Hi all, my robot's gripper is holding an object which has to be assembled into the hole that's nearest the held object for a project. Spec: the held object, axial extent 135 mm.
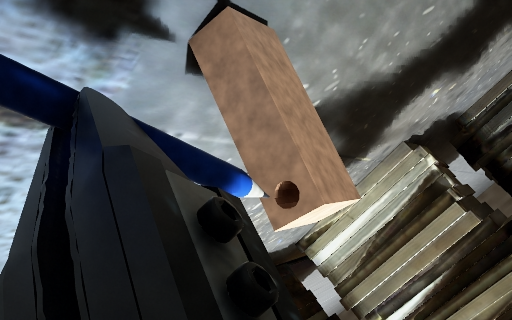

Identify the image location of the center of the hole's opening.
(286, 194)
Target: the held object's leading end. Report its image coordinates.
(268, 197)
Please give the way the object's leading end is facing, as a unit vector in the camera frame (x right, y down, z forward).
[0.58, 0.30, 0.76]
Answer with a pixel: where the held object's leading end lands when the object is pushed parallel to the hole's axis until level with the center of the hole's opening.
(286, 195)
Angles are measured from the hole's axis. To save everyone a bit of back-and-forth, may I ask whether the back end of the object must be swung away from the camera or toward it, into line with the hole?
Toward
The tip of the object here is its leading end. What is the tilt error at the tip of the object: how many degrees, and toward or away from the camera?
4° toward the camera
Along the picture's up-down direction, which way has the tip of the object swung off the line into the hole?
Downward
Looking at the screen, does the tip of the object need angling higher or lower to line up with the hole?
Higher
